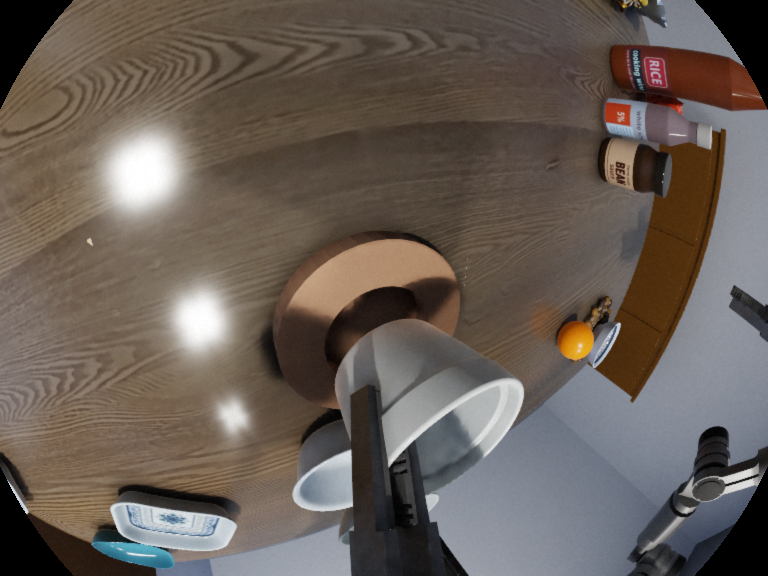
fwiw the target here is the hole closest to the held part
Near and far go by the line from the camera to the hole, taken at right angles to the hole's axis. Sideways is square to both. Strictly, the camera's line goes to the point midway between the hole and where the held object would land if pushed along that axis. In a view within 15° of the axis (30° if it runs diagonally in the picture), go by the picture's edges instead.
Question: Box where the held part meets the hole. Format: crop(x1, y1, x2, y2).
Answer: crop(230, 270, 480, 520)
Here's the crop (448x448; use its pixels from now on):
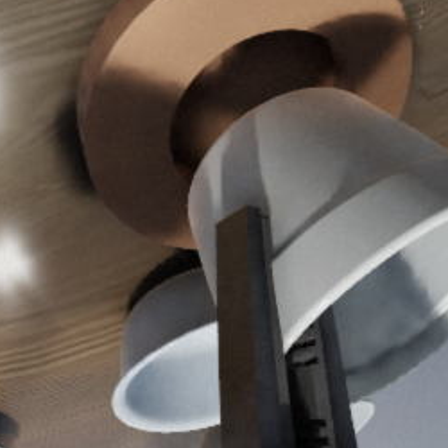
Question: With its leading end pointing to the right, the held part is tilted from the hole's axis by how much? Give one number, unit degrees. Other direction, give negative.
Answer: -1
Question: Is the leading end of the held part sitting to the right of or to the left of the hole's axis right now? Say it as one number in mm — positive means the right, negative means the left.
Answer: -6
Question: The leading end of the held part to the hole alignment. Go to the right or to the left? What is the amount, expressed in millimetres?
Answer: Right, 6 mm
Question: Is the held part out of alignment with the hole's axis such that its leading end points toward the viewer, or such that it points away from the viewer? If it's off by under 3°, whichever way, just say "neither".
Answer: neither
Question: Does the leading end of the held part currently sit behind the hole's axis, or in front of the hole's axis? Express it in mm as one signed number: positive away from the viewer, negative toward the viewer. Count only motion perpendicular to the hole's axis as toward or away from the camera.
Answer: -4
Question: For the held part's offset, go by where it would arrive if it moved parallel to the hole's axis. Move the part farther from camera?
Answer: Yes
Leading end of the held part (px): [287, 177]
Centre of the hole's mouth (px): [268, 122]
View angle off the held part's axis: 50°
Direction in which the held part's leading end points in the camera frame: [-0.46, -0.41, 0.79]
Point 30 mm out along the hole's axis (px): [306, 171]
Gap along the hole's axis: 30 mm
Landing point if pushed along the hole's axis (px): [250, 126]
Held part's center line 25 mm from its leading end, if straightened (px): [325, 227]
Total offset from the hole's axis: 7 mm
